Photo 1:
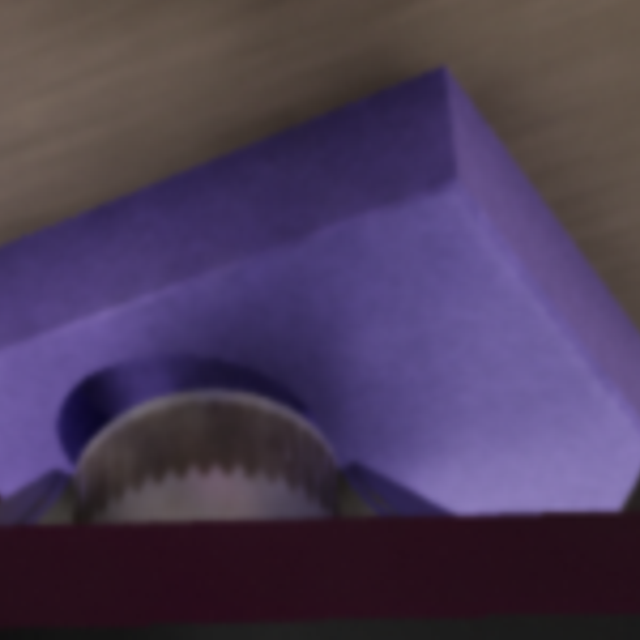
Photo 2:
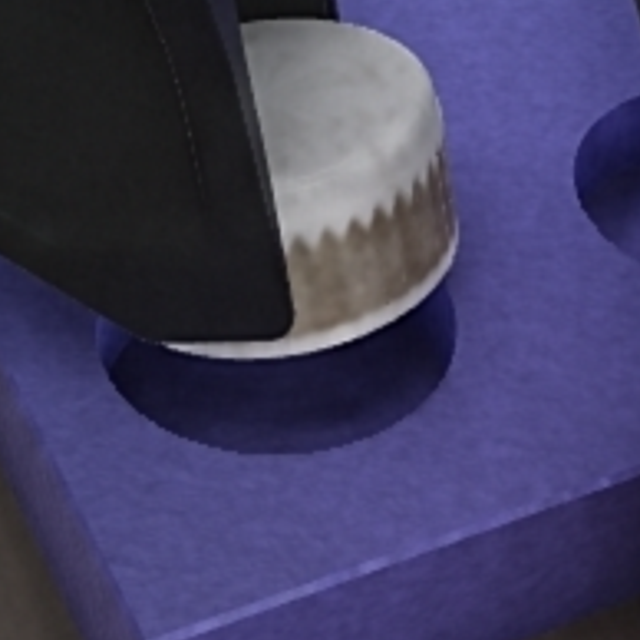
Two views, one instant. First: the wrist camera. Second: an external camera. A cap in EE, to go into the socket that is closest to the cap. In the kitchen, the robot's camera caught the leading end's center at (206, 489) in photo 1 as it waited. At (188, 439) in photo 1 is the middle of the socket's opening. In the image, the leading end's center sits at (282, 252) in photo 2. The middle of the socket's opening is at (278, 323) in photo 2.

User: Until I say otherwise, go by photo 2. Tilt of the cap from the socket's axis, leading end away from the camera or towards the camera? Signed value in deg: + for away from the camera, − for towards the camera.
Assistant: -7
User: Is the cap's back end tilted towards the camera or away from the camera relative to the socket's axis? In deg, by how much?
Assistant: away, 7 deg
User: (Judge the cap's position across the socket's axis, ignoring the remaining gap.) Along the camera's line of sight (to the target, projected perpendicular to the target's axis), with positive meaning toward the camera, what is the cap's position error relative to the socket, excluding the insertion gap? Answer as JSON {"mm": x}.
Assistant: {"mm": -2.5}
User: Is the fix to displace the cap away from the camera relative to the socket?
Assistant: No
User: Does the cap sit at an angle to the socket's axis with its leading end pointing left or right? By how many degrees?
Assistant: right, 8 deg
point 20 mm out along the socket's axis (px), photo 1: (173, 619)
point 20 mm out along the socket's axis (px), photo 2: (278, 141)
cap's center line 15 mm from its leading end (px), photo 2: (256, 101)
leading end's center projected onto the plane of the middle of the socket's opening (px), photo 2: (282, 303)
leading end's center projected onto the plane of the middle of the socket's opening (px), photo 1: (210, 440)
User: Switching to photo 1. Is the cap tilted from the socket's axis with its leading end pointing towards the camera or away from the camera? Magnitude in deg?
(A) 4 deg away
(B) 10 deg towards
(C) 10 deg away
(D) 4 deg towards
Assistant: C
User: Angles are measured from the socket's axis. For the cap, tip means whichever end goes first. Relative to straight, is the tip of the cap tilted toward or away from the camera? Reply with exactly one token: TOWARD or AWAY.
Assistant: AWAY
